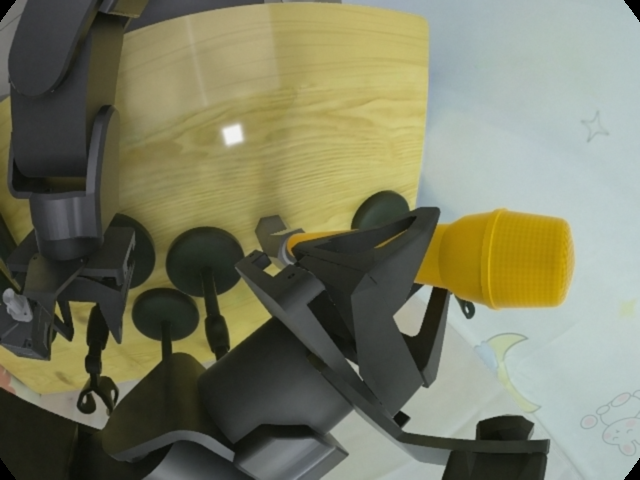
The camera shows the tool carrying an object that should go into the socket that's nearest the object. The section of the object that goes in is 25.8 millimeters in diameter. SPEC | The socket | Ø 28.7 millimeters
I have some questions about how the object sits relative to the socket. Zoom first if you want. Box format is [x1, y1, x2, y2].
[240, 200, 340, 300]
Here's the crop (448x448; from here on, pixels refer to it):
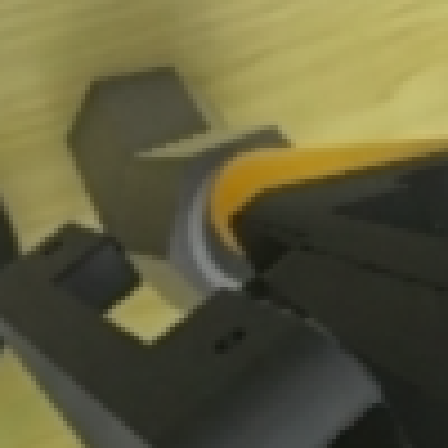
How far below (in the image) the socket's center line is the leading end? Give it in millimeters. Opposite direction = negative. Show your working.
Leading end at [254, 203], socket at [256, 226]
Gap along the axis ≈ 11.0 mm
Pushed straight in, it lands at [234, 202]
Its miss has a component of 21.6 px up in the image
Scale that way ≈ 4.18 px/mm
Offset = 21.6 / 4.18 = 5.2 mm
So: -5.2
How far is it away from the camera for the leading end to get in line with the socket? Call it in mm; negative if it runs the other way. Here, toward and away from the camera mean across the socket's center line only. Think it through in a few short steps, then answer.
Leading end at [254, 203], socket at [256, 226]
Gap along the axis ≈ 11.0 mm
Pushed straight in, it lands at [234, 202]
Its miss has a component of 24.3 px closer to the camera
Scale that way ≈ 3.74 px/mm
Offset = 24.3 / 3.74 = 6.5 mm
So: +6.5
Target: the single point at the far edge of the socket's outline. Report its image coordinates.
[308, 229]
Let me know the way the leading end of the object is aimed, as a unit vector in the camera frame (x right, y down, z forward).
[-0.53, -0.02, 0.85]
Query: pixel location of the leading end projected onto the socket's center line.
[277, 228]
